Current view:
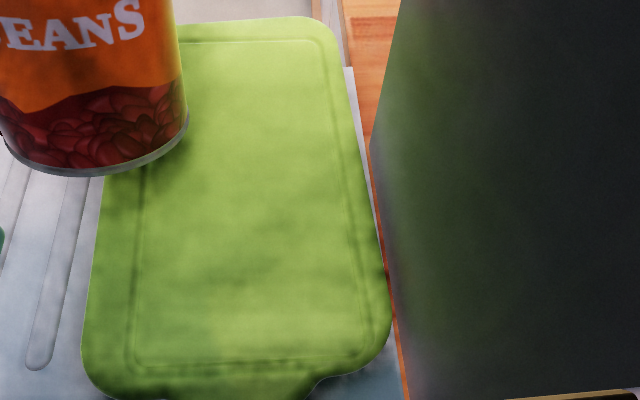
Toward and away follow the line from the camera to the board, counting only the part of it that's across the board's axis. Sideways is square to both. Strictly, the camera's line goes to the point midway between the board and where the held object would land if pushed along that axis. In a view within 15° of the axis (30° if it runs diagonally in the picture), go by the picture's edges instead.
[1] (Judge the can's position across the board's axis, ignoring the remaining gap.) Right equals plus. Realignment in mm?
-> 27 mm
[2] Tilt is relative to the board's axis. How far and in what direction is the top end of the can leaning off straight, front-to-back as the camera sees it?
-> 11° away from the camera
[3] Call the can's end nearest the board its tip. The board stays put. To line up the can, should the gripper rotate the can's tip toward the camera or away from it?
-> Rotate the tip 11° away from the camera.
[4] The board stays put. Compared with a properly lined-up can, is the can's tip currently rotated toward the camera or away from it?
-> The tip is rotated 11° toward the camera.
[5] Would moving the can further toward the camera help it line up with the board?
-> Yes
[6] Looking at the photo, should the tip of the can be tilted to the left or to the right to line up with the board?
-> To the right.
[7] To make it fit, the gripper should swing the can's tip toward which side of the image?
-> Right
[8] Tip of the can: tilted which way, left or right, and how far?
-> 12° to the left
